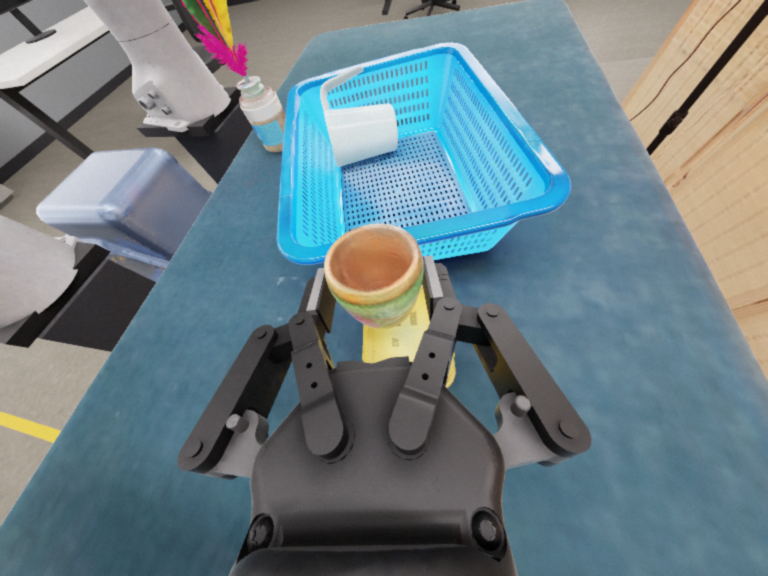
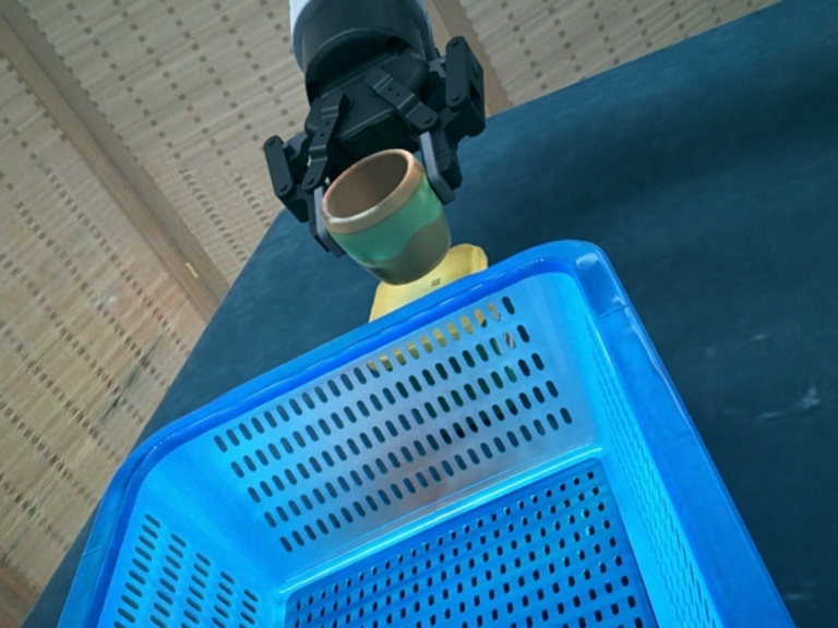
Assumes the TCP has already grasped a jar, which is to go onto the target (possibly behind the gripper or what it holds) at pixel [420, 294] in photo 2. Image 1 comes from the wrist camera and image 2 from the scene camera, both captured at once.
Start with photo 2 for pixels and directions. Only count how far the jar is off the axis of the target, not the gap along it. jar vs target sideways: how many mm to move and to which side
8.5 mm, left
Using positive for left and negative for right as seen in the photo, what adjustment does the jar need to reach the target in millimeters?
+8.5 mm
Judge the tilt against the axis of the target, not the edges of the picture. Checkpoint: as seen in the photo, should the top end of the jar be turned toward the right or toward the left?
right
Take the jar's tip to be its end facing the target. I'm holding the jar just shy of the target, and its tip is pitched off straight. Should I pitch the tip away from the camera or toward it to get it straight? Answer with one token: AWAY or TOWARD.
TOWARD
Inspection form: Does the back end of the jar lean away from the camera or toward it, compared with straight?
The back end leans 8° toward the camera.
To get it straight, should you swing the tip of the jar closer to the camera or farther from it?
closer
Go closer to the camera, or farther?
Farther.
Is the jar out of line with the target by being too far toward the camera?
Yes
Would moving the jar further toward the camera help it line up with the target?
No
